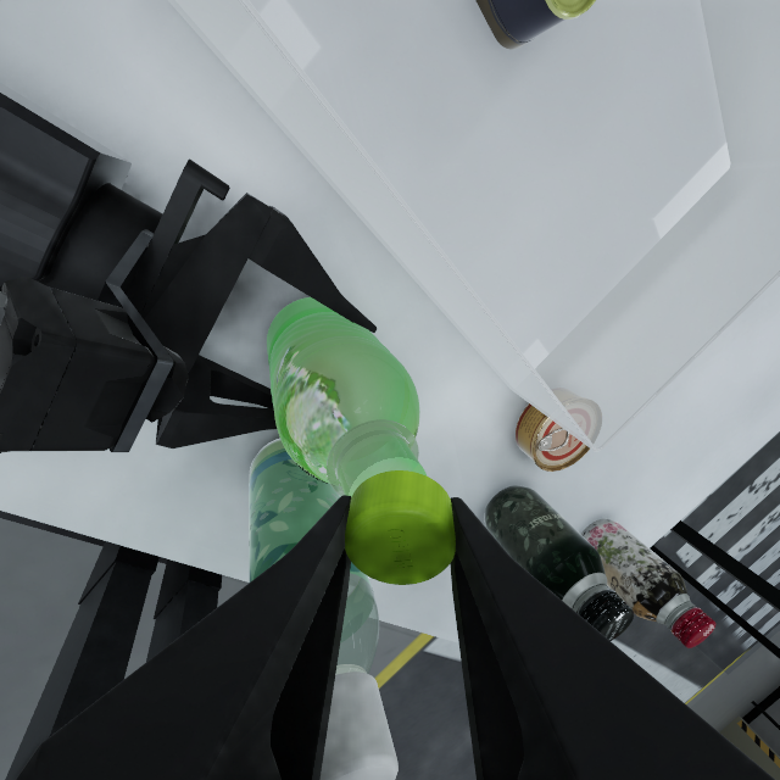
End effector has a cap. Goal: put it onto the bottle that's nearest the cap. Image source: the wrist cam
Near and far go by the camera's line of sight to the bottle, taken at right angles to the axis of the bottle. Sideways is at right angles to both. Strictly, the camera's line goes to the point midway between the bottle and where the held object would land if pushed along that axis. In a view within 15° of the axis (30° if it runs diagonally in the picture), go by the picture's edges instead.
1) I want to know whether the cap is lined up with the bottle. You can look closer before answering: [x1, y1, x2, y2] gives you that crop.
[340, 430, 500, 590]
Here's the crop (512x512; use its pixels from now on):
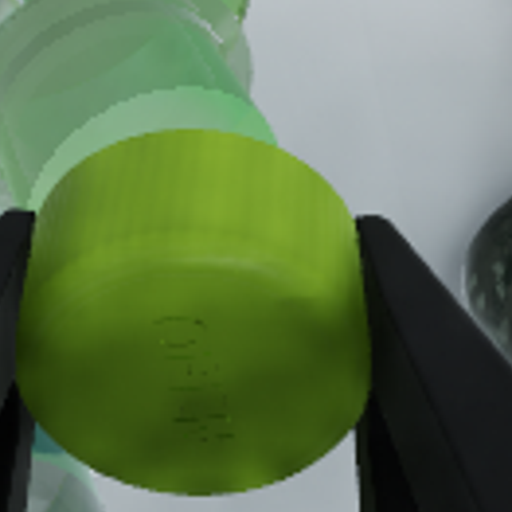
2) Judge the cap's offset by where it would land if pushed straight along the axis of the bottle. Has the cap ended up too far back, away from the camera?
Yes
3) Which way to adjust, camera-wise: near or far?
Near.
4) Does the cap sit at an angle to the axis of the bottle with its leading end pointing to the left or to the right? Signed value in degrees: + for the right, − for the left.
21
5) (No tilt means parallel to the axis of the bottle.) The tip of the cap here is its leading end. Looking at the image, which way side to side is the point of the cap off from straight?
Right
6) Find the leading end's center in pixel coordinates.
(195,260)
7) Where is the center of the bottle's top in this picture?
(157,200)
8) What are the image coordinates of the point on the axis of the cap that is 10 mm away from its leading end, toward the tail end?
(192,348)
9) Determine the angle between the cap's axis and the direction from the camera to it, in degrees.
45 degrees
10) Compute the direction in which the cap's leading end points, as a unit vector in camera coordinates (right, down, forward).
[0.05, -0.44, 0.89]
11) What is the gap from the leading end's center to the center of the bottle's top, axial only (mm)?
6.0 mm
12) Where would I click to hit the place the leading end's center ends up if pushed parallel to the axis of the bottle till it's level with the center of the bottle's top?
(172,216)
